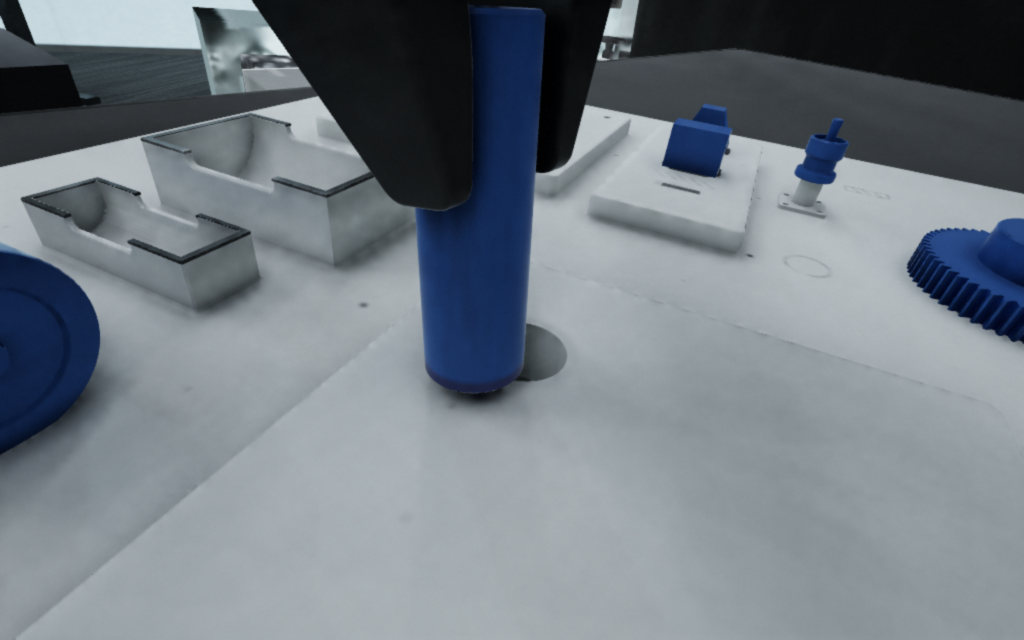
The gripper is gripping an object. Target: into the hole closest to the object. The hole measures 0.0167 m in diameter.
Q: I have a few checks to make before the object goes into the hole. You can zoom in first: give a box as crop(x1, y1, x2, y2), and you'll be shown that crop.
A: crop(100, 10, 730, 640)
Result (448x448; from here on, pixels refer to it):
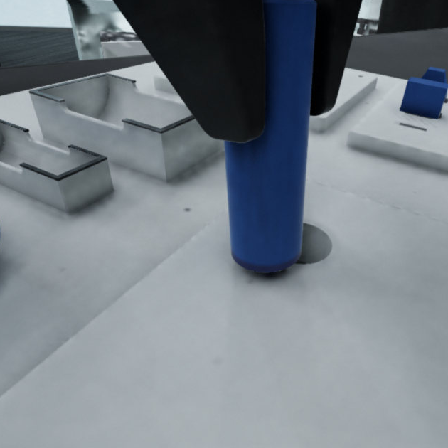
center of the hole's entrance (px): (299, 241)
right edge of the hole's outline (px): (332, 244)
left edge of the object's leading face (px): (231, 249)
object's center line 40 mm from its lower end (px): (267, 65)
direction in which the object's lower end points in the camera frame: [-0.04, 0.85, 0.53]
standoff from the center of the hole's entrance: 3.0 mm
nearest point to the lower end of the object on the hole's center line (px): (300, 231)
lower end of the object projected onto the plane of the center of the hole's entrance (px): (265, 261)
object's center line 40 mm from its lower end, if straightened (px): (279, 68)
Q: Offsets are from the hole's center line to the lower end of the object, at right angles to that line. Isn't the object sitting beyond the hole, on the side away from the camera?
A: No
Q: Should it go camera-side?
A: No.
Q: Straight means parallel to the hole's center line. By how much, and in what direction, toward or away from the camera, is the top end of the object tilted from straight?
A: 3° away from the camera
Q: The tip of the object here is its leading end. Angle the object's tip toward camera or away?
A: away
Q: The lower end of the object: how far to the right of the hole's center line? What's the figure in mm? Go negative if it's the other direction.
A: -7.7
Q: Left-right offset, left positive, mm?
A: 7.7 mm
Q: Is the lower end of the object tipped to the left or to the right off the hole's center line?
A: right
